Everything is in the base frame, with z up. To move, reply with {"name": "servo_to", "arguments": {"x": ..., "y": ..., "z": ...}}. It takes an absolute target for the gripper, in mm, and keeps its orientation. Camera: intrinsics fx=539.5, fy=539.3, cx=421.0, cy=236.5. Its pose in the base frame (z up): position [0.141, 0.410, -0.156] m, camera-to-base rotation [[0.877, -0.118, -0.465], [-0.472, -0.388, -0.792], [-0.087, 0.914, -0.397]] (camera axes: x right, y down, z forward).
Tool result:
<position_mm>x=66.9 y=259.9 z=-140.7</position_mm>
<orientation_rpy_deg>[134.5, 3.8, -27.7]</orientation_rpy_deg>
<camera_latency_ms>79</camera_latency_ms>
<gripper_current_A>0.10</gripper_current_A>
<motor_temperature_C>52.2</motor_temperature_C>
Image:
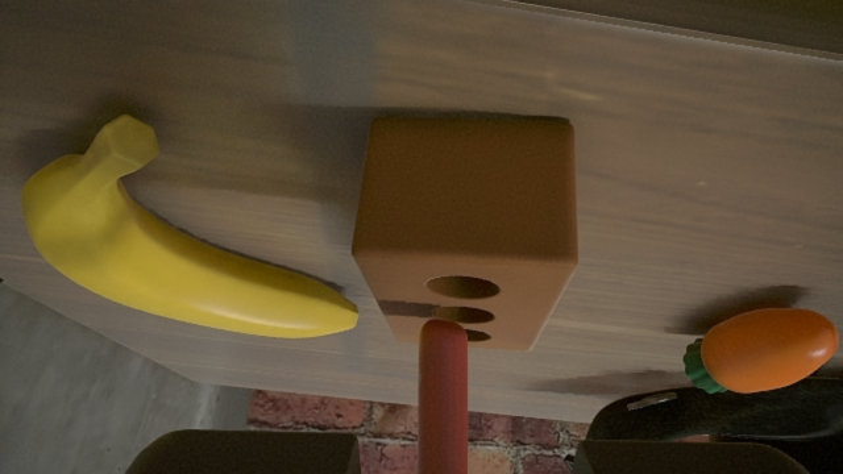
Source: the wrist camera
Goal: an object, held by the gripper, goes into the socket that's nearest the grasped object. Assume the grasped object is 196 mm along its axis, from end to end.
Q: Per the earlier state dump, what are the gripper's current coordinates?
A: x=66.9 y=259.9 z=-140.7
